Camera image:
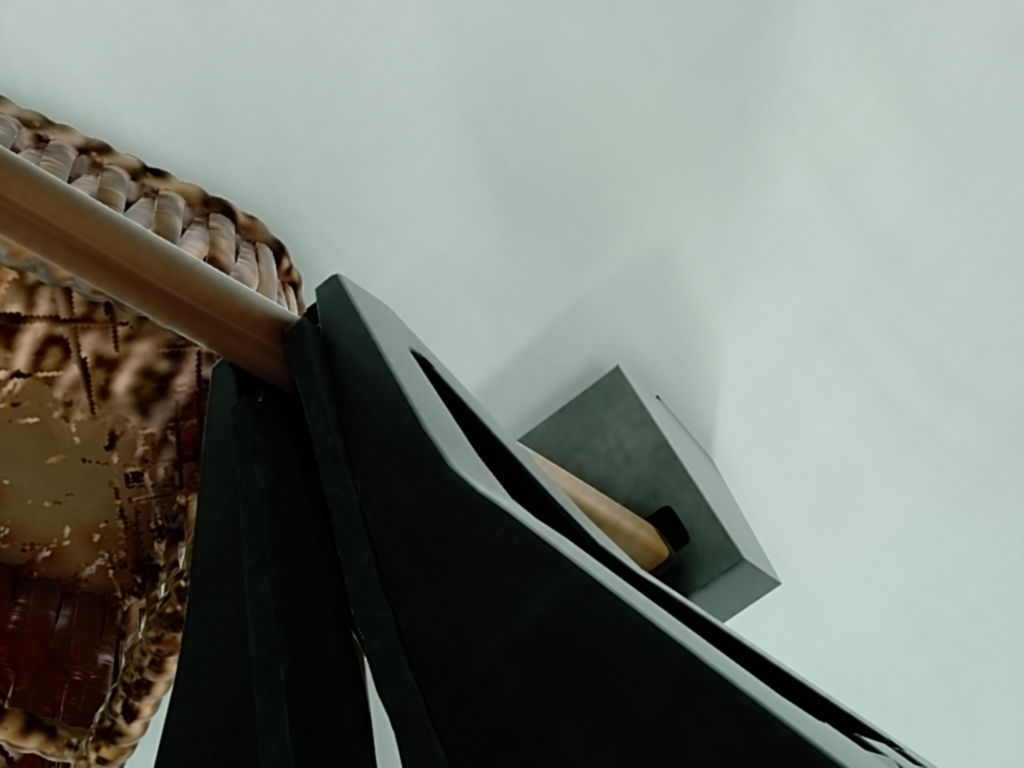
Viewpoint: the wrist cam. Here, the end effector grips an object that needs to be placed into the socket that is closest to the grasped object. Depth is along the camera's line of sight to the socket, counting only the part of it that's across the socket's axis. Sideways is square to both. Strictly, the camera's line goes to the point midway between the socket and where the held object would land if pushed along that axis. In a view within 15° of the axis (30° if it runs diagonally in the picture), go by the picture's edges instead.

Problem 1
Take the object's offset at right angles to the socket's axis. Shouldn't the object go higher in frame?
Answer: Yes
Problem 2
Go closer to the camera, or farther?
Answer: Farther.
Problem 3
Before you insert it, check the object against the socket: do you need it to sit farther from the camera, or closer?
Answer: Farther
